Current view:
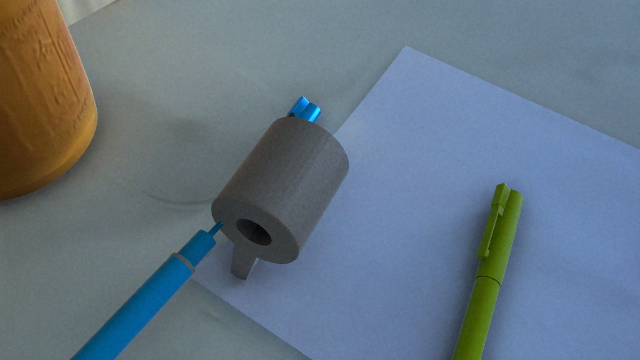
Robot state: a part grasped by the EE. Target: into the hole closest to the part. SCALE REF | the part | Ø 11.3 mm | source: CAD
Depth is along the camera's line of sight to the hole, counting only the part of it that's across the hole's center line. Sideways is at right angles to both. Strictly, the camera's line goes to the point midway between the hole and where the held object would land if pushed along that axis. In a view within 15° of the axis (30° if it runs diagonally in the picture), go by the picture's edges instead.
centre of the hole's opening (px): (253, 232)
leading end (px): (221, 222)
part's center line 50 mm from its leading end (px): (132, 316)
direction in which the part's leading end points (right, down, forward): [0.53, -0.63, 0.57]
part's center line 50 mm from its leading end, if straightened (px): (146, 327)
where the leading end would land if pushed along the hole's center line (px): (225, 216)

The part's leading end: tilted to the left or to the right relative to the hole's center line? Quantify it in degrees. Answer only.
right, 7°

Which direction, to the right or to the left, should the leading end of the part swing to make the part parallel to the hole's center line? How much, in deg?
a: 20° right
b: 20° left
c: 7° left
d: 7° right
c
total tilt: 7°
